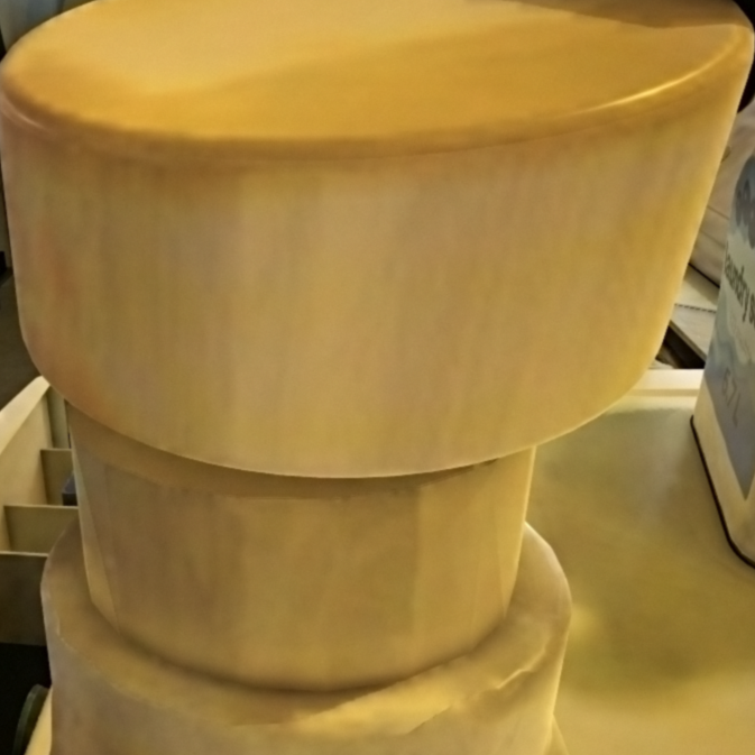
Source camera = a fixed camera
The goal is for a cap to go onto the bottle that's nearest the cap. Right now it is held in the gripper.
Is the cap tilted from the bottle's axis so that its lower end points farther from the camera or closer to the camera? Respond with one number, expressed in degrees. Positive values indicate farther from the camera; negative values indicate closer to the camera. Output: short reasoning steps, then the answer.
If it were straight, the cap would be seen about 73° from end-on
It's seen about 62° from end-on
Its rear end leans 73 - 62 = 11° closer to the camera, so its lower end points farther from the camera
Answer: 11
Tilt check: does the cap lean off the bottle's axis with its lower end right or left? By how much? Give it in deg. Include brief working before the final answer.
Lower end at (314, 300)
20 mm back along its center line: (330, 100)
If it were straight, that would be at (319, 92)
The difference has a component of 10.4 px right
At about 11.36 px/mm, that's 10.4 / 11.36 = 0.9 mm
Its rear end leans asin(0.9 / 20) = 3° that way, so its lower end points left
Answer: Left, 3°
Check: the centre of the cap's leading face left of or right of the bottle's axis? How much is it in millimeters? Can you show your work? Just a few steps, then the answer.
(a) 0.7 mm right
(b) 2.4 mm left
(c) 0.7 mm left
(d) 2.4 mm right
Lower end at (314, 300), bottle at (291, 389)
Gap along the axis ≈ 14.5 mm
Pushed straight on, it lands at (311, 426)
Its miss has a component of 21.5 px right
Scale that way ≈ 8.8 px/mm
Offset = 21.5 / 8.8 = 2.4 mm
Answer: d
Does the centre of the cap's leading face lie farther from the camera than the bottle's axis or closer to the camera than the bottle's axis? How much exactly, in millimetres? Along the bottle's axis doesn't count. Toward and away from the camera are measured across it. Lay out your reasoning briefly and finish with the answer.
Lower end at (314, 300), bottle at (291, 389)
Gap along the axis ≈ 14.5 mm
Pushed straight on, it lands at (311, 426)
Its miss has a component of 37.1 px closer to the camera
Scale that way ≈ 3.4 px/mm
Offset = 37.1 / 3.4 = 10.9 mm
Answer: Closer, 10.9 mm
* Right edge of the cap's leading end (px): (644, 300)
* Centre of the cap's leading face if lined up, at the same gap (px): (292, 272)
